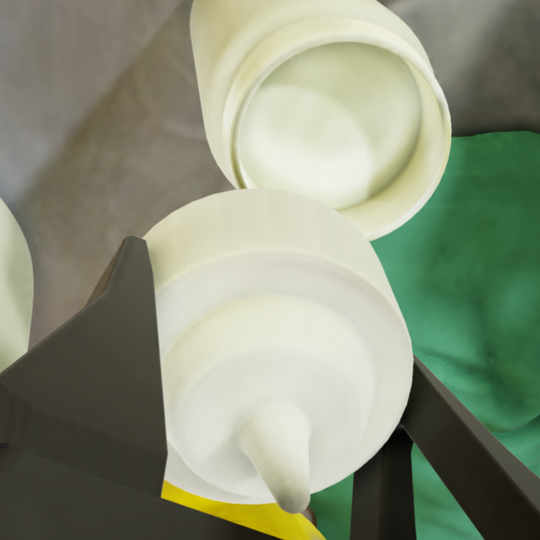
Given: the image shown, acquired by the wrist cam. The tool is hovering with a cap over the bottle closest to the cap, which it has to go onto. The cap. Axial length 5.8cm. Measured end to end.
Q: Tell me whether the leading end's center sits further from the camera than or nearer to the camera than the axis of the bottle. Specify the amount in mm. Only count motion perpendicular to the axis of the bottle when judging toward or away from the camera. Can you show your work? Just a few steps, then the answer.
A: Leading end at [250, 314], bottle at [341, 145]
Gap along the axis ≈ 32.1 mm
Pushed straight on, it lands at [238, 248]
Its miss has a component of 61.8 px further from the camera
Scale that way ≈ 4.15 px/mm
Offset = 61.8 / 4.15 = 14.9 mm
=> further, 14.9 mm
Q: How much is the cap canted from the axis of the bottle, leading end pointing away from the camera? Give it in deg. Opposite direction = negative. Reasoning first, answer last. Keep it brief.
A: Leading end at [250, 314]
50 mm back along its center line: [283, 493]
If it were straight, that would be at [281, 477]
The difference has a component of 16.0 px further from the camera
At about 5.66 px/mm, that's 16.0 / 5.66 = 2.8 mm
Its rear end leans asin(2.8 / 50) = 3° that way, so its leading end points nearer to the camera
=> -3
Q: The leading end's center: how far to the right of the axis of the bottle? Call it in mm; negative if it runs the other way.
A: -29.6
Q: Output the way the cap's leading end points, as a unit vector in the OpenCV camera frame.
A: [-0.09, -0.41, 0.91]
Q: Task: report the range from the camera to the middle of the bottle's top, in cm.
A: 20.6 cm
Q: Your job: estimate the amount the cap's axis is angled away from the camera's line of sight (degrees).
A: 32 deg
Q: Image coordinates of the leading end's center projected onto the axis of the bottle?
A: [372, 196]
